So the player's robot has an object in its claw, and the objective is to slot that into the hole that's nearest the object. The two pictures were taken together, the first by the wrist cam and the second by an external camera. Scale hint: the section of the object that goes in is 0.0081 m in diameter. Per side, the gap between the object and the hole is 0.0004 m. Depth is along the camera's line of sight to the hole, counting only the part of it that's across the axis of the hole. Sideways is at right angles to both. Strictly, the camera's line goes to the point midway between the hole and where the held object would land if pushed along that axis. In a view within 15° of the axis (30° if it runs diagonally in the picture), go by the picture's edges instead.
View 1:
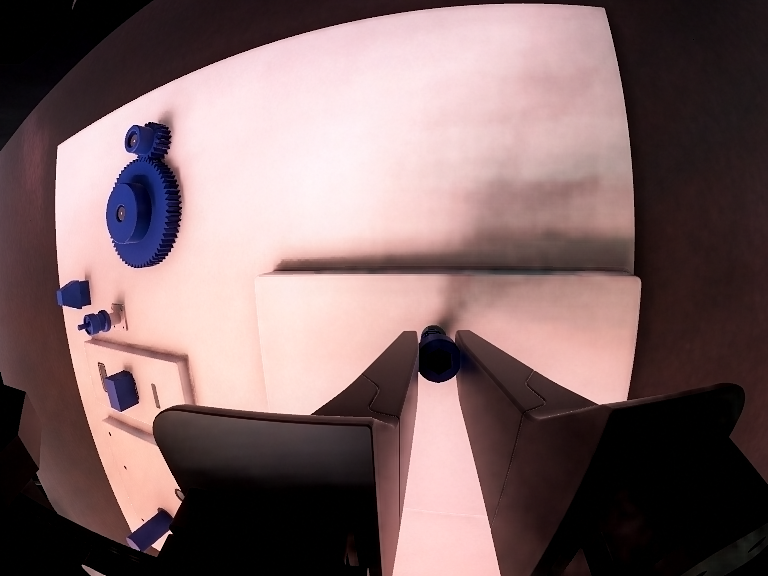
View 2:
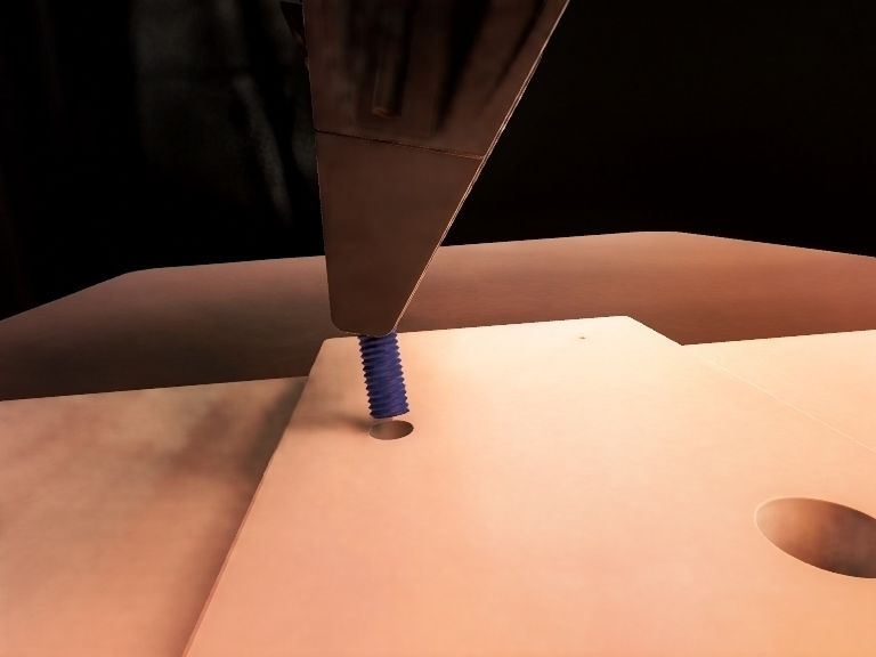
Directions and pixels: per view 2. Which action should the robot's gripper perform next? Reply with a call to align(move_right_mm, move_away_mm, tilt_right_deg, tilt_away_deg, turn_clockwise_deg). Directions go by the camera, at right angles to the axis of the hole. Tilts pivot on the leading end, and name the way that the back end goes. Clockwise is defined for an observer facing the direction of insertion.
align(-0.1, 0.1, 4, -13, 0)
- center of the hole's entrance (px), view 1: (433, 337)
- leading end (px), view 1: (431, 340)
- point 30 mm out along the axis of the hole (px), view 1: (417, 366)
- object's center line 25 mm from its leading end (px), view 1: (438, 358)
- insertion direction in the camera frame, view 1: [0.28, -0.14, 0.95]
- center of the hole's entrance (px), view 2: (391, 429)
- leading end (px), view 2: (390, 413)
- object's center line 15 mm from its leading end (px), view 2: (378, 341)
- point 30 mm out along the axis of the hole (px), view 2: (378, 284)
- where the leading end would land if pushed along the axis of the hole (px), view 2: (391, 429)
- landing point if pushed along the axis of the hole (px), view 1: (433, 337)
